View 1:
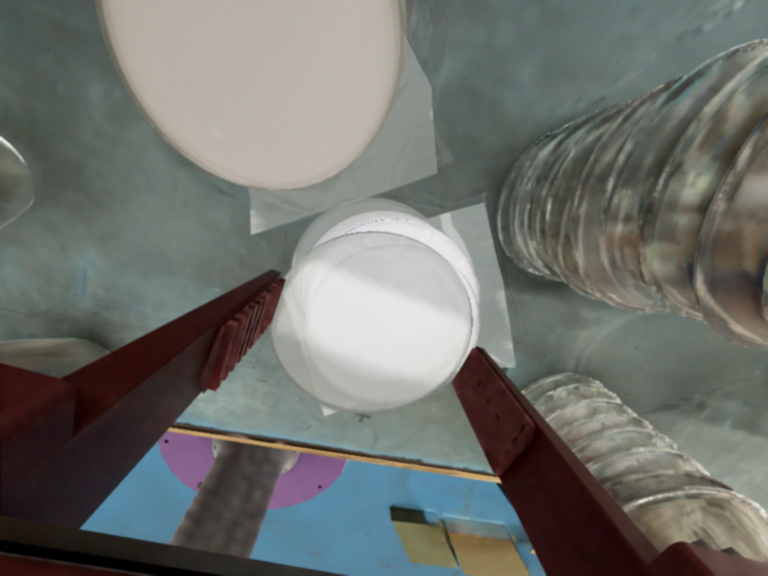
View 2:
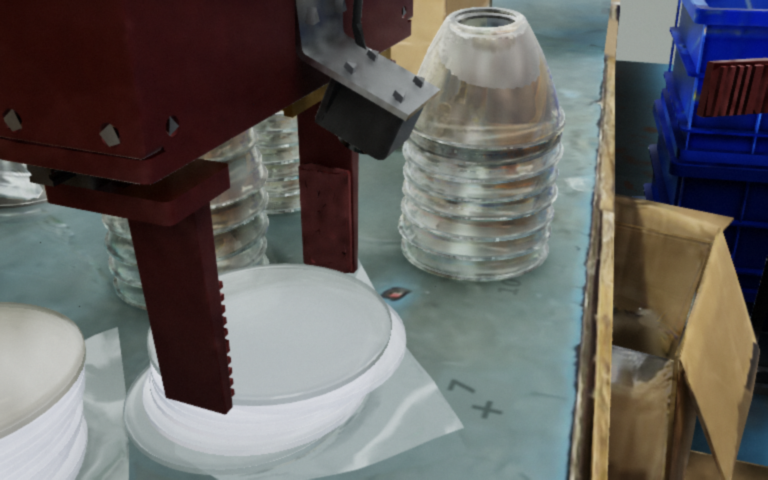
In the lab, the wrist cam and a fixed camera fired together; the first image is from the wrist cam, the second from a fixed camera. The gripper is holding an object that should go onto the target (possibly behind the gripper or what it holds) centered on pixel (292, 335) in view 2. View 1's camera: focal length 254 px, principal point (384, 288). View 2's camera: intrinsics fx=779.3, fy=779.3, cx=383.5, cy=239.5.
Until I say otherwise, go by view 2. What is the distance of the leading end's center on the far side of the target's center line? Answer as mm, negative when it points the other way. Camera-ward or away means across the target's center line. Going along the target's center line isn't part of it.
-9.6
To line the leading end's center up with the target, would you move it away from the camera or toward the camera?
Away
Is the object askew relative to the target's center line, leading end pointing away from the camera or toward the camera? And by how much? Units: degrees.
1 deg away
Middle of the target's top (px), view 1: (394, 332)
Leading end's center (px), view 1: (372, 331)
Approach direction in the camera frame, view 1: [-0.07, -0.30, 0.95]
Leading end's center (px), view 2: (271, 328)
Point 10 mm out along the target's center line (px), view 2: (290, 312)
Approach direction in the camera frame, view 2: [0.01, 0.90, 0.44]
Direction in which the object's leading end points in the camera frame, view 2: [0.00, 0.89, 0.45]
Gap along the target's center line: 9.9 mm
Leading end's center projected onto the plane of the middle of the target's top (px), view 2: (273, 351)
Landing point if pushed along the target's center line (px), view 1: (372, 321)
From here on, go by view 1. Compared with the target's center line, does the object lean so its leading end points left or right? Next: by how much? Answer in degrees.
1 deg right
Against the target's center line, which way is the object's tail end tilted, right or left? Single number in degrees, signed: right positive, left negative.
-1
